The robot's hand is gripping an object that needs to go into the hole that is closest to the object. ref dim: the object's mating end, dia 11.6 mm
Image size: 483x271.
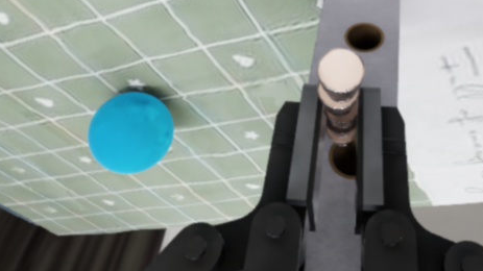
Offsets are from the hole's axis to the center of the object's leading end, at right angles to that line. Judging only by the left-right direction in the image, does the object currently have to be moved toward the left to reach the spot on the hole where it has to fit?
No

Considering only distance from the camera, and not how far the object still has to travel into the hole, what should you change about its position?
Move it closer to the camera

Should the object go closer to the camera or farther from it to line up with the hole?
Closer

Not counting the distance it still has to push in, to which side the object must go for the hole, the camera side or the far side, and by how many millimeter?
To the camera side, 4.0 mm.

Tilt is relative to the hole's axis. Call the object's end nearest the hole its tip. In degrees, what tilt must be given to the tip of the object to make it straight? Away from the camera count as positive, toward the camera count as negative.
-18°
